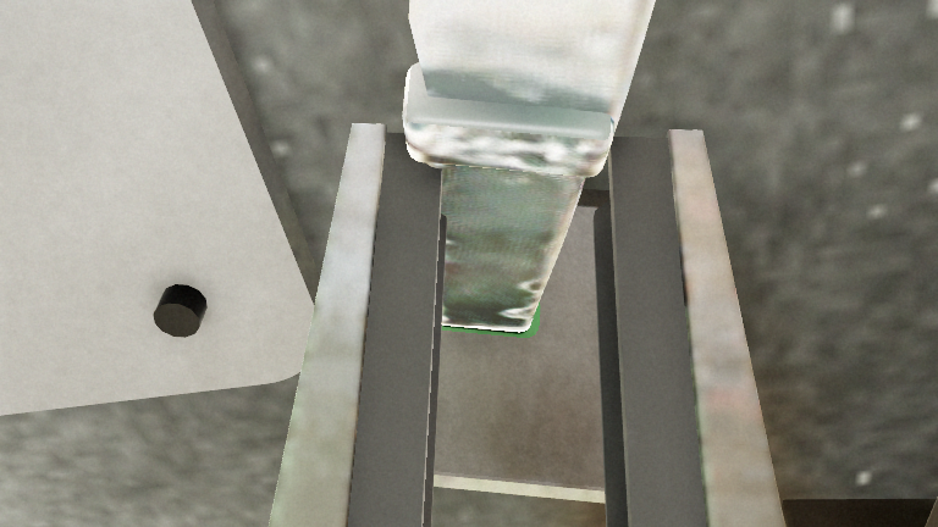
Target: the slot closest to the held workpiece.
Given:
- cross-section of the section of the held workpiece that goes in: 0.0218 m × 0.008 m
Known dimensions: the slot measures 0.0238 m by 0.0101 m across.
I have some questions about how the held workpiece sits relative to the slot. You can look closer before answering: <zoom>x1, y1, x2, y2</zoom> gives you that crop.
<zoom>320, 140, 590, 410</zoom>
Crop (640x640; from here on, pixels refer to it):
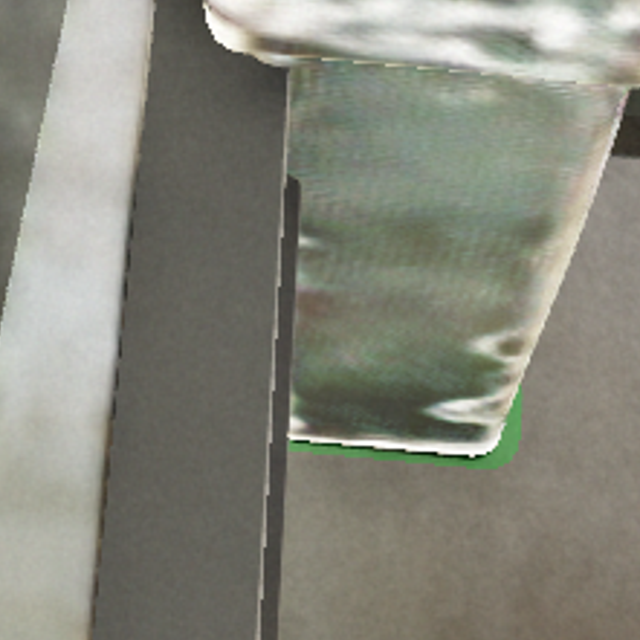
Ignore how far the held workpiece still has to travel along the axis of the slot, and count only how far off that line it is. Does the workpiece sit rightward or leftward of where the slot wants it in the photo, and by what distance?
Leftward, 0.9 mm
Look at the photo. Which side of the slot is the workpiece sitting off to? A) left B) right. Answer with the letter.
A
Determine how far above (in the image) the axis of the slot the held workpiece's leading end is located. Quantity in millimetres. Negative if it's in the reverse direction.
-6.9
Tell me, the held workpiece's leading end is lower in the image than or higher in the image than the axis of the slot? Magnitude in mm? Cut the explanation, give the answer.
Lower, 6.9 mm
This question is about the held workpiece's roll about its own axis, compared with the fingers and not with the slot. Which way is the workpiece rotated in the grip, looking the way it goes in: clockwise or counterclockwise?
clockwise
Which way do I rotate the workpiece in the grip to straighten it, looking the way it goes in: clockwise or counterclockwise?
counterclockwise
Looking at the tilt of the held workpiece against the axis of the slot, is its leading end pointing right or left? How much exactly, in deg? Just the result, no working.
Left, 1°
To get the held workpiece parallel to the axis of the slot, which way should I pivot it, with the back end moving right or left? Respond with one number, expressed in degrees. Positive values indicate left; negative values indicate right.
1
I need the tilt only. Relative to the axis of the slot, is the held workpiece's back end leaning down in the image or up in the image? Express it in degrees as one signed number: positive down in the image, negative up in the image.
0
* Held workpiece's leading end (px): [385, 411]
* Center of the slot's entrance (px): [388, 405]
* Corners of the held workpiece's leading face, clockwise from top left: [277, 363], [500, 383], [494, 460], [269, 441]
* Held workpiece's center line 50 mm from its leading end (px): [408, 243]
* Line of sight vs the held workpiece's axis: 14°
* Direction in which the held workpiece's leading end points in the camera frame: [-0.02, 0.29, 0.96]
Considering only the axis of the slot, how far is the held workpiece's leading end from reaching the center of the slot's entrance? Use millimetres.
Hard to tell when looking along the axis: probably 15 to 39 mm. A look from the side would settle it.
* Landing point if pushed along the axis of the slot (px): [380, 469]
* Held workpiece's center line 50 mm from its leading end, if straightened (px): [400, 242]
